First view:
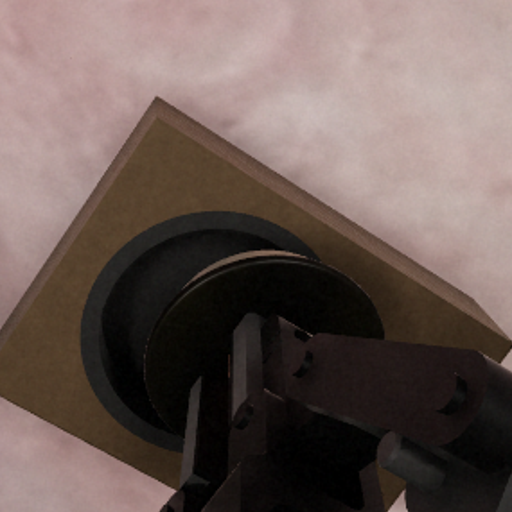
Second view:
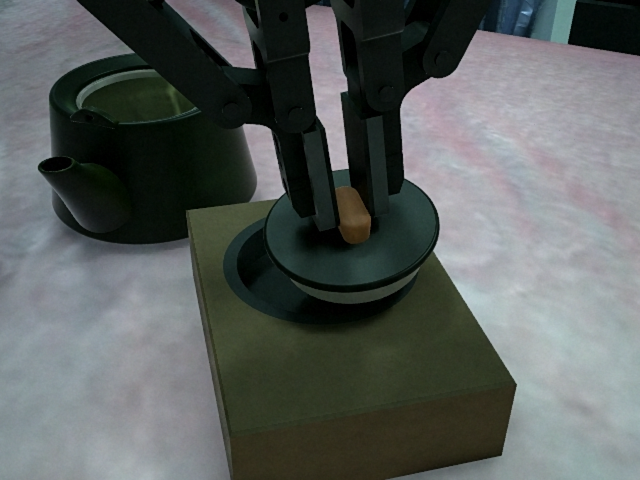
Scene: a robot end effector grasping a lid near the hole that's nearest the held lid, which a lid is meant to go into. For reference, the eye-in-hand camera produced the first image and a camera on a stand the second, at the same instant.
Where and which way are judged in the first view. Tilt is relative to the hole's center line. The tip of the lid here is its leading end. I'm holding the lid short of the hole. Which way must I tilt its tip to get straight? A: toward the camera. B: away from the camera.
B
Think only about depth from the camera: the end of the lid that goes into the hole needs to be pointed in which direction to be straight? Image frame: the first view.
Away from the camera
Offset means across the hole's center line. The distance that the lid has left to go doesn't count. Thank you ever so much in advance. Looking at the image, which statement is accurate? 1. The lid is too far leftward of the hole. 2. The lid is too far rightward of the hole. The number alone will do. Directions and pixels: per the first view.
2
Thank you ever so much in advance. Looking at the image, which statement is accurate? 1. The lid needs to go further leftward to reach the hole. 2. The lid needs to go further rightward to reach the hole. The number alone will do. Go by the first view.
1
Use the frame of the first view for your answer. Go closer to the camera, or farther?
Farther.
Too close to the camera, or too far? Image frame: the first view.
Too close.
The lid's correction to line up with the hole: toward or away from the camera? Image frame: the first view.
Away
